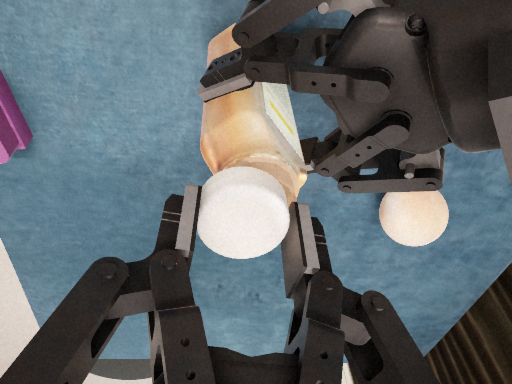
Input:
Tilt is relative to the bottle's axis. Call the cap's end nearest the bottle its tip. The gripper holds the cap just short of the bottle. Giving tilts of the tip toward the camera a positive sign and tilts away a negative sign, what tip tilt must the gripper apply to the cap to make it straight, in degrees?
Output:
+8°
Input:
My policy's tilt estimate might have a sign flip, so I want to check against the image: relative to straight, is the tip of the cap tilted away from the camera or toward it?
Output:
The tip is tilted away from the camera.
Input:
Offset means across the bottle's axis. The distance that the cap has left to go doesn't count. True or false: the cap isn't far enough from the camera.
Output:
True
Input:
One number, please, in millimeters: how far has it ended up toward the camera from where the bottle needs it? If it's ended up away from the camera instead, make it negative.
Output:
+5.3 mm
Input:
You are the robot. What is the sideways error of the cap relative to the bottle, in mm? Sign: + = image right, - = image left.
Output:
-8.2 mm
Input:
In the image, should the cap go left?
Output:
No
